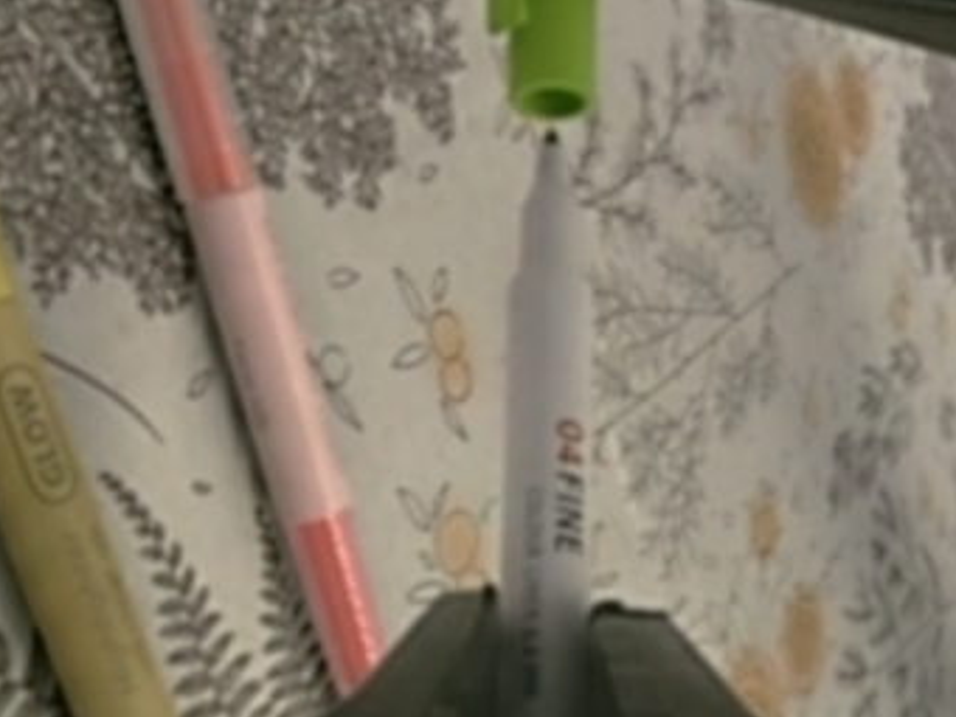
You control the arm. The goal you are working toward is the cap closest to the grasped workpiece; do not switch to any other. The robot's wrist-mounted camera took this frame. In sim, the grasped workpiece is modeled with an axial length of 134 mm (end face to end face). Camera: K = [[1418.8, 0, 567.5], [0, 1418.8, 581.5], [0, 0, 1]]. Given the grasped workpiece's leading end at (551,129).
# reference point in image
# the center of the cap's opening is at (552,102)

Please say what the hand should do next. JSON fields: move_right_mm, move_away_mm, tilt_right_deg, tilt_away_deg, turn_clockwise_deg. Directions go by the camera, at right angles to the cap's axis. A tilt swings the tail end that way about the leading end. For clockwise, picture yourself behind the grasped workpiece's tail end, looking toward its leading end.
{"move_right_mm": 0.0, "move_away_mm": 1.8, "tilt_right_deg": 0, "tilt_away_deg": 16, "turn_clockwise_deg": 0}
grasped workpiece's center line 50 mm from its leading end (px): (546,490)
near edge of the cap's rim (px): (552,87)
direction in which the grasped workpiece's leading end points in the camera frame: [0.01, -0.93, 0.37]
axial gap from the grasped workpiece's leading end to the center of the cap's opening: 4.3 mm
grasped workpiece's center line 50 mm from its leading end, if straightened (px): (548,524)
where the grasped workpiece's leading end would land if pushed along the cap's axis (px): (552,96)
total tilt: 16°
